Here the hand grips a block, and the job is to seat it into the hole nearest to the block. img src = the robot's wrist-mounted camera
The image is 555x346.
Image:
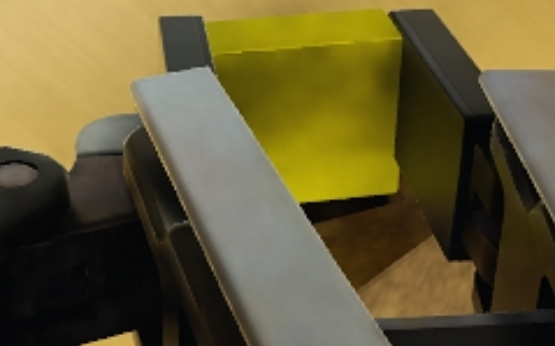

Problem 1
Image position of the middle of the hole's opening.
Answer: (298, 204)
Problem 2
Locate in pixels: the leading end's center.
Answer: (290, 184)
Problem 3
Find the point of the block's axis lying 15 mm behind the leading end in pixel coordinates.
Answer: (293, 100)
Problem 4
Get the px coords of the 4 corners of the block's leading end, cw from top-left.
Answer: (184, 174), (372, 155), (399, 194), (199, 215)
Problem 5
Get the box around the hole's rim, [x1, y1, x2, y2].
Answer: [198, 160, 406, 251]
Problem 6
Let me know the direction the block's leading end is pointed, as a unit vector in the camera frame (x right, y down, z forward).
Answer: [0.02, 0.91, 0.40]
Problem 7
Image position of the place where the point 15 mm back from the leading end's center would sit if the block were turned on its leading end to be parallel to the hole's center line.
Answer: (272, 102)
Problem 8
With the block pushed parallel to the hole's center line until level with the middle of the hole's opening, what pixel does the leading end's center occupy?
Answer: (300, 231)
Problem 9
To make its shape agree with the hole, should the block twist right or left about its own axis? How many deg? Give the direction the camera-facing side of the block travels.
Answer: 3° left
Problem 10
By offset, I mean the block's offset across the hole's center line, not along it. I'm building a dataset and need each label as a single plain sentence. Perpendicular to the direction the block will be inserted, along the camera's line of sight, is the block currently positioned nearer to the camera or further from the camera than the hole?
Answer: It is positioned nearer to the camera.
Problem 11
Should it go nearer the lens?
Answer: No
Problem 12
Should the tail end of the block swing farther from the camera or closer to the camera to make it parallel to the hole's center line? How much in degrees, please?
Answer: 1° farther
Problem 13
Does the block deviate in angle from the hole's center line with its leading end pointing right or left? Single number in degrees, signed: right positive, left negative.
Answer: -12
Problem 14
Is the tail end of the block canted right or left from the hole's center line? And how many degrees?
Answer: 12° right
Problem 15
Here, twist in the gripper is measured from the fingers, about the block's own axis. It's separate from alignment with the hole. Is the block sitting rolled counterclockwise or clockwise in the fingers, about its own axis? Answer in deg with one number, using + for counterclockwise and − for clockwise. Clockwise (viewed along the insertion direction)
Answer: 6
